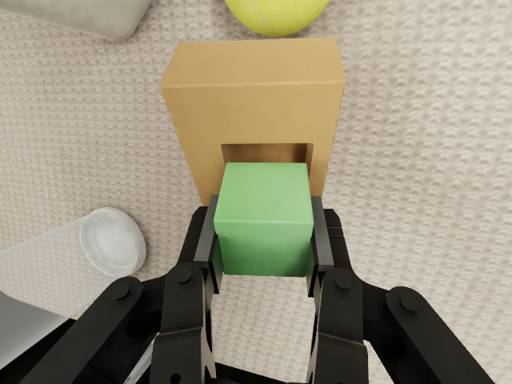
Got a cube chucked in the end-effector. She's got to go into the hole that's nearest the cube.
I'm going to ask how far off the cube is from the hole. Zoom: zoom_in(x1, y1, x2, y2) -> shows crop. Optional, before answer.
zoom_in(170, 110, 350, 290)
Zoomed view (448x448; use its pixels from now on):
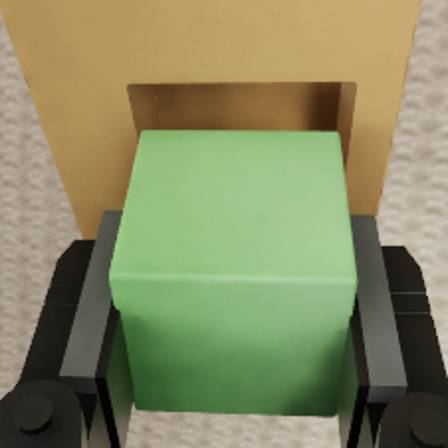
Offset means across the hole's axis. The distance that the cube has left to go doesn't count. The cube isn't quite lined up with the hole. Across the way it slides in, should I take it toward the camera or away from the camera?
toward
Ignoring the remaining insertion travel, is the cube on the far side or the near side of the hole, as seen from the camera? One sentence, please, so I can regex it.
It is on the far side.
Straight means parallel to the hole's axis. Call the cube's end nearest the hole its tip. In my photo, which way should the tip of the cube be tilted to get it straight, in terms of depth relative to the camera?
Toward the camera
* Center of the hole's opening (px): (243, 160)
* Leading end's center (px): (240, 203)
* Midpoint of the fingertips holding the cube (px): (237, 271)
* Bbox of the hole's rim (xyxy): [125, 81, 357, 222]
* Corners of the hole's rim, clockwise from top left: (125, 83), (357, 81), (339, 222), (155, 220)
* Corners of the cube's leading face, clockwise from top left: (140, 127), (339, 129), (325, 267), (158, 263)
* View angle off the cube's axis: 42°
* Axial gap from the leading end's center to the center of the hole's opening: 7.6 mm
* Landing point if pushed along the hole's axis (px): (241, 173)
